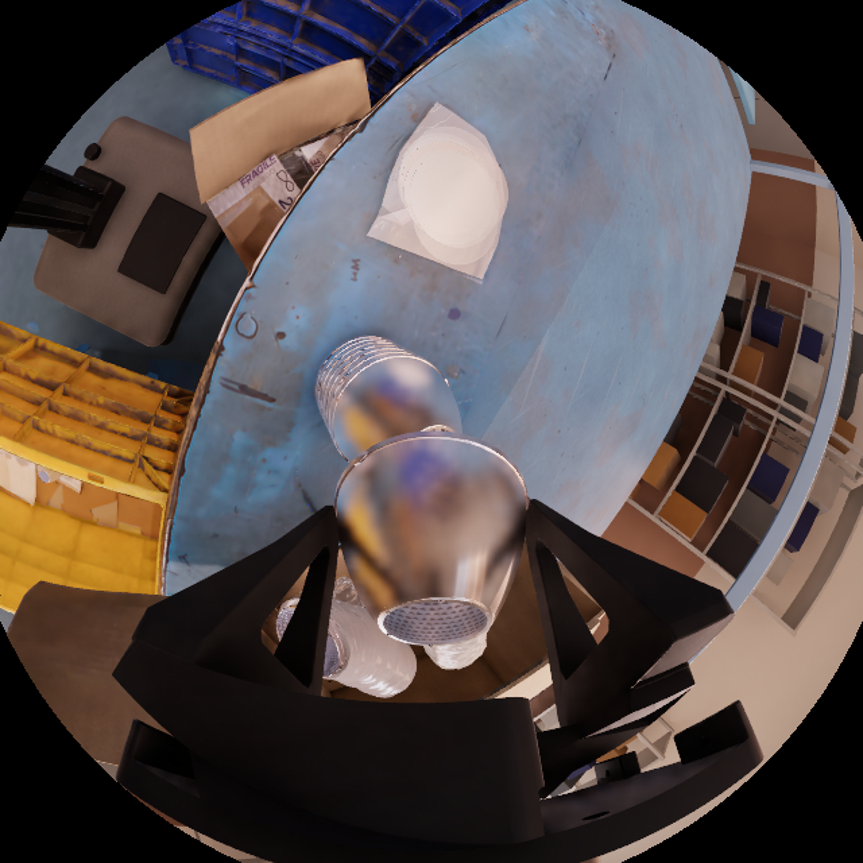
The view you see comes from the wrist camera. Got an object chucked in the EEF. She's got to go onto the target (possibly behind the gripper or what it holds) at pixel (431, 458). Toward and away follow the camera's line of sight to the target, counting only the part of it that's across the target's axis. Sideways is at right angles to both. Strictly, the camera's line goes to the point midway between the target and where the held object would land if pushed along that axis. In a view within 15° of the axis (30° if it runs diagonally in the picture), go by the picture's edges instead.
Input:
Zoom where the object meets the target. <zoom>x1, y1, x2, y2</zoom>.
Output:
<zoom>240, 350, 540, 650</zoom>
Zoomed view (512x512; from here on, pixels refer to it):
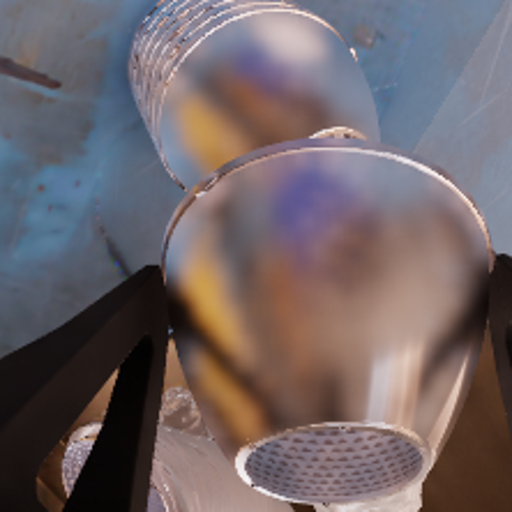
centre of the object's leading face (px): (327, 279)
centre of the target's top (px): (327, 183)
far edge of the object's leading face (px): (391, 364)
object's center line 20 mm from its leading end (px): (330, 353)
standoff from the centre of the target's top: 28 mm
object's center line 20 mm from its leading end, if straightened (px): (376, 343)
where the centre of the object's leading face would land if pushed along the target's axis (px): (275, 208)
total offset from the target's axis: 15 mm
